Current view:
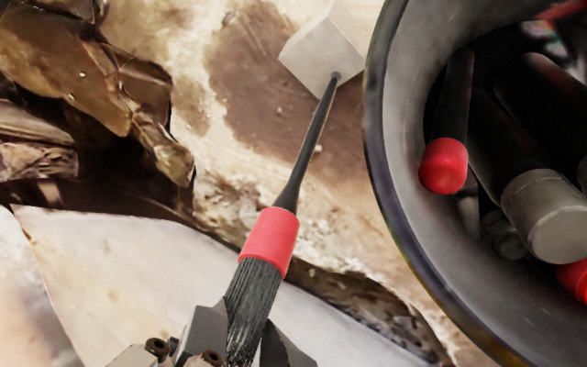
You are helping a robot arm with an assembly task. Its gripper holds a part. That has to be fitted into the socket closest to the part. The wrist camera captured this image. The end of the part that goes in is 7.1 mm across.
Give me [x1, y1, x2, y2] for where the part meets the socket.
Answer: [270, 30, 370, 130]
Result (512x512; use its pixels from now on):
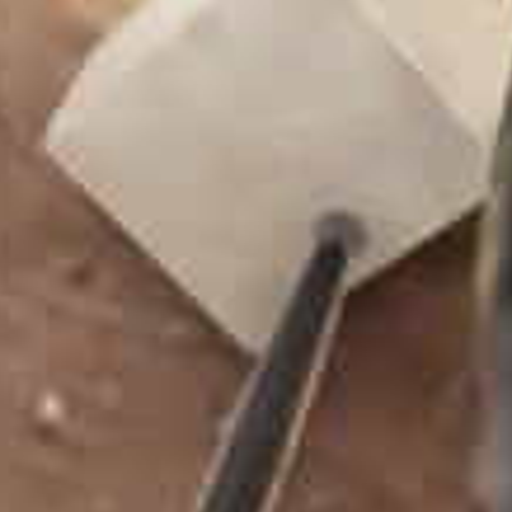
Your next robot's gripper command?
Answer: Tilt the part's tail end 2.2° farther from the camera, pivoting on its leading end. Move the part 1.7 mm closer to the camera. Then slide it straight in.
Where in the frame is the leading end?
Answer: (334, 247)
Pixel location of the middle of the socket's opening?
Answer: (339, 236)
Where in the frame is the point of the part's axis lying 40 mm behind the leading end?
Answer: (263, 431)
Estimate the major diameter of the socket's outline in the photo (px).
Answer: 59 px
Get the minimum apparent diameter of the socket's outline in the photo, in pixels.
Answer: 49 px
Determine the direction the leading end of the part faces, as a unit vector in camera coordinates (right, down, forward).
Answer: [0.28, -0.72, 0.63]
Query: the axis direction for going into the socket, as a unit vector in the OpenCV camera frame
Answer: [0.29, -0.74, 0.60]
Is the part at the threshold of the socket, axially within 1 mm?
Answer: yes
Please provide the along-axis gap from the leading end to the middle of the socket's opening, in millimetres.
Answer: 0.2 mm
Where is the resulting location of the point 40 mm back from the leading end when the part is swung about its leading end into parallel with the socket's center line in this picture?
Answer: (260, 441)
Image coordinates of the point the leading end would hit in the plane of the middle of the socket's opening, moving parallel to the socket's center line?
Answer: (335, 246)
